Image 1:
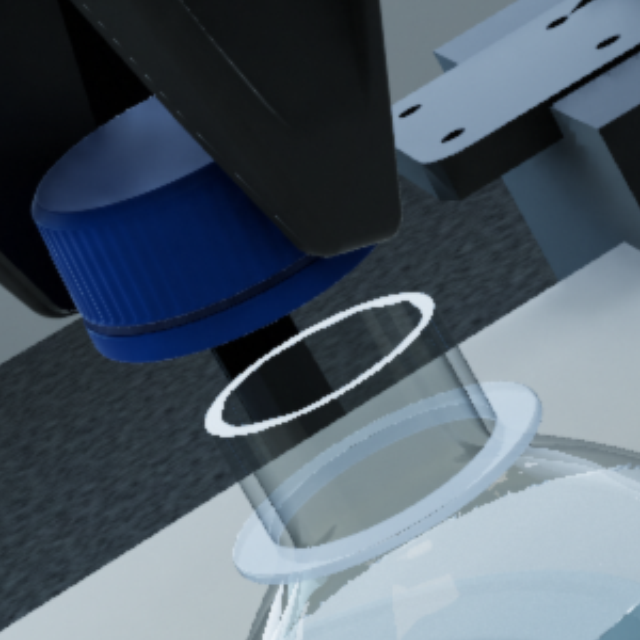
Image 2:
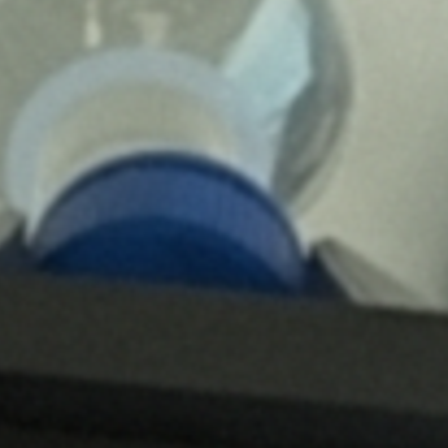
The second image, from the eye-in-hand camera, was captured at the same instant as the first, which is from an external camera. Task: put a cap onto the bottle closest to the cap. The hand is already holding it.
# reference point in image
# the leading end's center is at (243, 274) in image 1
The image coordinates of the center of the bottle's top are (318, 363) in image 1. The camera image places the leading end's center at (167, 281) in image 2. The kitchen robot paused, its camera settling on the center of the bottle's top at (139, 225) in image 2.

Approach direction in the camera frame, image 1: [0.50, 0.83, 0.25]
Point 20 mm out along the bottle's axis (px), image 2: (140, 330)

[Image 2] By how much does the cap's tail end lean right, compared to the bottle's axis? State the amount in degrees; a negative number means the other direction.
-6

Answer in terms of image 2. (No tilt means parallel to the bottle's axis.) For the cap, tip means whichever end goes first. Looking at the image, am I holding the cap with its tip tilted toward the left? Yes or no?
No

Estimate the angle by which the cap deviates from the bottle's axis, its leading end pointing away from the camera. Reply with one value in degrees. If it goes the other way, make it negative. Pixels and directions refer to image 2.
2

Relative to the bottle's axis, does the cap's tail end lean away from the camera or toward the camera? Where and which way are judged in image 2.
Toward
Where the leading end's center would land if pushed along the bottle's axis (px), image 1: (297, 367)
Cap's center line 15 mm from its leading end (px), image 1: (173, 134)
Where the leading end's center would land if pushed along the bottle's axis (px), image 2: (164, 230)
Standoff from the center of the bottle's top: 10.2 mm

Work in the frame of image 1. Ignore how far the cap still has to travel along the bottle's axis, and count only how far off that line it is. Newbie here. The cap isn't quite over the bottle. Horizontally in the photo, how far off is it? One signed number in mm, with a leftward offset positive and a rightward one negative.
+1.9 mm

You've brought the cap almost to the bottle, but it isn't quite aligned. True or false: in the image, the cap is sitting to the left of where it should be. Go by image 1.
True

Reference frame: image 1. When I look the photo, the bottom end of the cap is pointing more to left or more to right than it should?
left

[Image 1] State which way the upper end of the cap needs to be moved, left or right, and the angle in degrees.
Left, 3 degrees
